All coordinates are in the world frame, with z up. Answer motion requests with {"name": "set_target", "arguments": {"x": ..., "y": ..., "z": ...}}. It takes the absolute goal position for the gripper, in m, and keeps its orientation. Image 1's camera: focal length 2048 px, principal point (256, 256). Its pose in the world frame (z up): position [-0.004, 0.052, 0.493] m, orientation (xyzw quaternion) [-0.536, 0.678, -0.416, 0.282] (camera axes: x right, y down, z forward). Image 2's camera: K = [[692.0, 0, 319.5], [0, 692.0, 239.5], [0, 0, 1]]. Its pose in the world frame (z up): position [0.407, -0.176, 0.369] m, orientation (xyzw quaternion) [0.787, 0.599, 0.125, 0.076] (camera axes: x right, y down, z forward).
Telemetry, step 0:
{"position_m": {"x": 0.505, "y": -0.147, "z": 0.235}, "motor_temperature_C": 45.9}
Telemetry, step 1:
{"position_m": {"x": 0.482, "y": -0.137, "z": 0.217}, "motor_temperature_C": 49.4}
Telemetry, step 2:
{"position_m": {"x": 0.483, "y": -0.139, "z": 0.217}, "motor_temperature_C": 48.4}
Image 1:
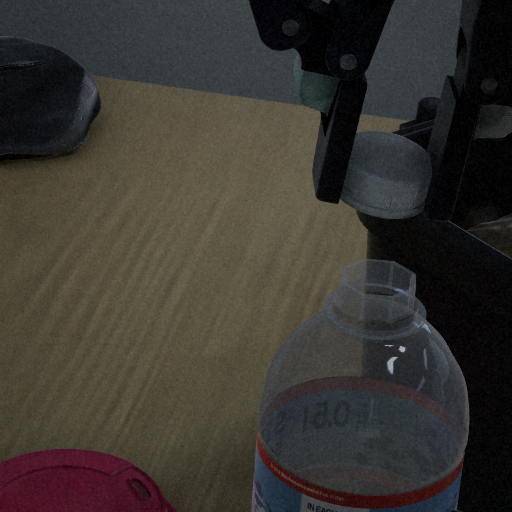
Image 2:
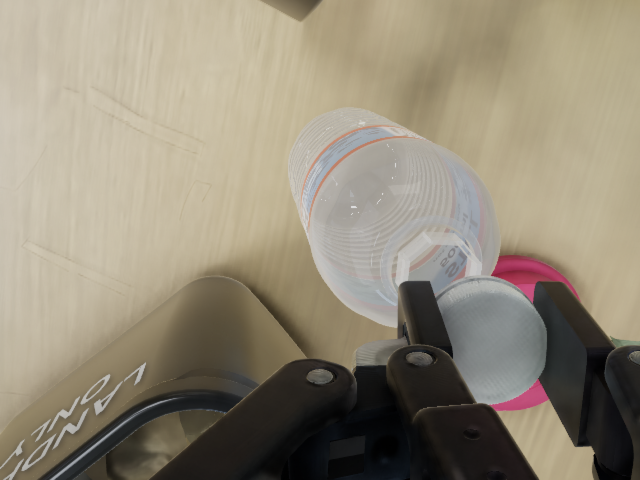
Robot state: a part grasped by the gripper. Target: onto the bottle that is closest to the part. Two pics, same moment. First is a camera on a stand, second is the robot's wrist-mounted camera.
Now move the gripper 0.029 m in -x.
{"name": "set_target", "arguments": {"x": 0.454, "y": -0.139, "z": 0.217}}
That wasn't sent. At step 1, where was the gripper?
{"x": 0.482, "y": -0.137, "z": 0.217}
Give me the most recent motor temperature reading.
48.4 C
